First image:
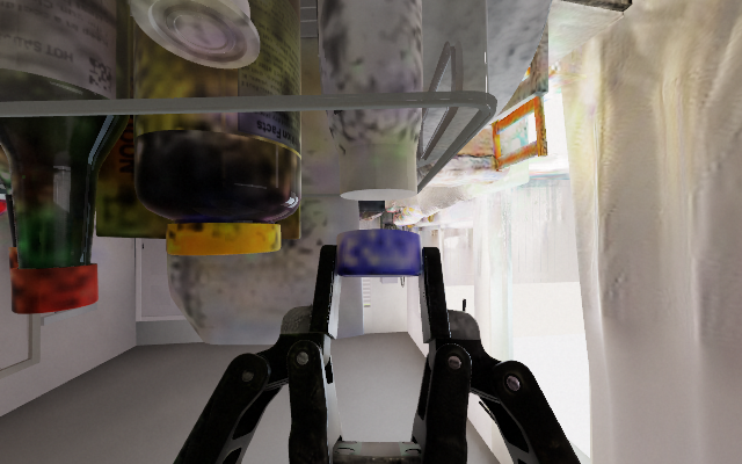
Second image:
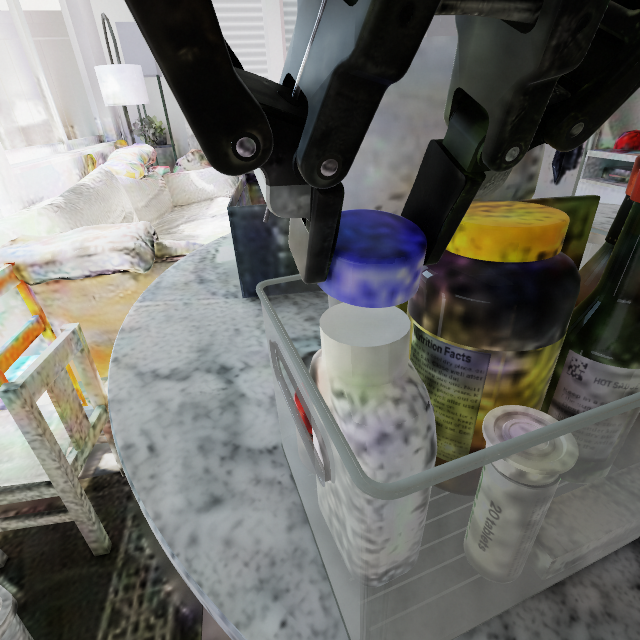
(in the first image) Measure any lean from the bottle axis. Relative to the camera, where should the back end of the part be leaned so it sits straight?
Away from the camera
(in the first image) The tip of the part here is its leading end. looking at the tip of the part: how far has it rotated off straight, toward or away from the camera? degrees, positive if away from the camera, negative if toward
+10°
